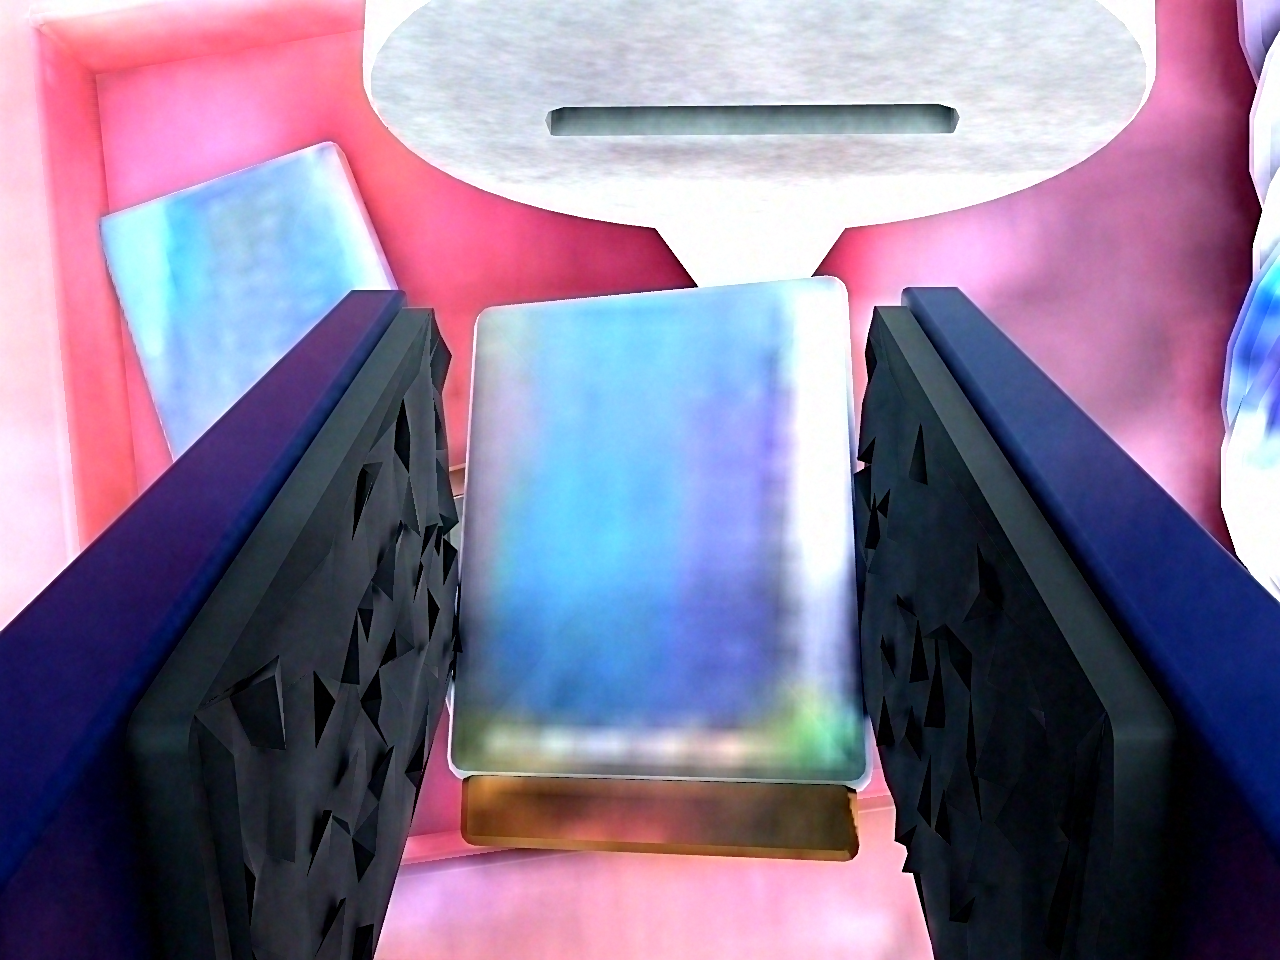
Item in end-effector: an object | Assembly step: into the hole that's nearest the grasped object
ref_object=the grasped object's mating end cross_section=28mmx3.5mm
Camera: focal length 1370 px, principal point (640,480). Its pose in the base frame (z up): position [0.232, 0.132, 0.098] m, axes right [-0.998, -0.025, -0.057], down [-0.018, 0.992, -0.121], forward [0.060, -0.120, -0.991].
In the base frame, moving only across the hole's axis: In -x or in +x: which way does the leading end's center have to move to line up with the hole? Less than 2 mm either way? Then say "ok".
-x

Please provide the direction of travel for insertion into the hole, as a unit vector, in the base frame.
[0.00, -1.00, 0.00]

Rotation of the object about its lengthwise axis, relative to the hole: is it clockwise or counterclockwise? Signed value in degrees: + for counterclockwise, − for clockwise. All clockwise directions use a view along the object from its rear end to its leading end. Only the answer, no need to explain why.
3

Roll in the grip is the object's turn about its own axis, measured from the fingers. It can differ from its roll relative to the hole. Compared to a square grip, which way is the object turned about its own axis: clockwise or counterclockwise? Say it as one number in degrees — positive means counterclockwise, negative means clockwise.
7

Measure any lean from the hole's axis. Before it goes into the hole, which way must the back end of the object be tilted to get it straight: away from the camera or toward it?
The back end must be tilted 11° away from the camera.

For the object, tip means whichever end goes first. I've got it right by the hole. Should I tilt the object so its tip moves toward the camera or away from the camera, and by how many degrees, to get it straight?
Tip toward the camera, 11°

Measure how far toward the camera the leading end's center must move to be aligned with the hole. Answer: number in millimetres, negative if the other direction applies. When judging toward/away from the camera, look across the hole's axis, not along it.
2.1

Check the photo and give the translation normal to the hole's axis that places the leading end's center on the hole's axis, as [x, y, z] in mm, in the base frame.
[-6.3, 0.0, 2.0]

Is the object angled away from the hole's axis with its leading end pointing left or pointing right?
Left

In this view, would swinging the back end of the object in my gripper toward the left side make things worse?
No

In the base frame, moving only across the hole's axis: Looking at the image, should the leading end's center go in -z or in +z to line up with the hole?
+z

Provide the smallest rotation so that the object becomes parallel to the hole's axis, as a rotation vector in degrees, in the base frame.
[-11, 0, -2]

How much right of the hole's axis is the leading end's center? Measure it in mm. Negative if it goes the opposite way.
-6.2

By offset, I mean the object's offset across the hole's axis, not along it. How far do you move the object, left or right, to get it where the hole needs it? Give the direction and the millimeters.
6.2 mm right
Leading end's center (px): (661,286)
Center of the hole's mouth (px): (749,120)
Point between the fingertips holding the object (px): (654,484)
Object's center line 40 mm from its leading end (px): (660,846)
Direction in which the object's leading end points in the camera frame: [0.01, -0.95, 0.31]
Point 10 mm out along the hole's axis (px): (747,253)

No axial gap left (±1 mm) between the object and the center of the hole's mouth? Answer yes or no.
No
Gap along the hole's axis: 11.9 mm
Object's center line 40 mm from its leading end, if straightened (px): (648,841)
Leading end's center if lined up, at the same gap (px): (747,279)
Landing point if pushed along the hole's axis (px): (665,130)
